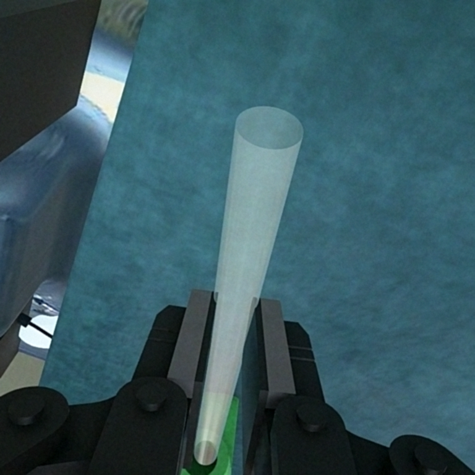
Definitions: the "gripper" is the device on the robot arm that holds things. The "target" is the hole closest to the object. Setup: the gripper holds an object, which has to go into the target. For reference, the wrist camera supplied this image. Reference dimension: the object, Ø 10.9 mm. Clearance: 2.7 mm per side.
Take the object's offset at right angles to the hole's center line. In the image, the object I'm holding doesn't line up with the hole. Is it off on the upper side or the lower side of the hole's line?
upper

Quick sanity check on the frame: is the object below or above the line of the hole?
Above

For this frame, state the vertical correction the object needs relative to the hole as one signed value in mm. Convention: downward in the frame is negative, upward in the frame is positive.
-1.6 mm

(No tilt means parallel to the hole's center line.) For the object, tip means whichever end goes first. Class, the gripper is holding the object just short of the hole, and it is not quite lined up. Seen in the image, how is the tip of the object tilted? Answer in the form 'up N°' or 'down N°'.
down 2°

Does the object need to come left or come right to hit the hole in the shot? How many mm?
Left, 3.0 mm

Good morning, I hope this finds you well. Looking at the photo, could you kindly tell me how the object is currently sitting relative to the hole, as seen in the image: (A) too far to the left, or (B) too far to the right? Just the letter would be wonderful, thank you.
B

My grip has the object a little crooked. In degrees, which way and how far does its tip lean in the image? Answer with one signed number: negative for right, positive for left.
7°
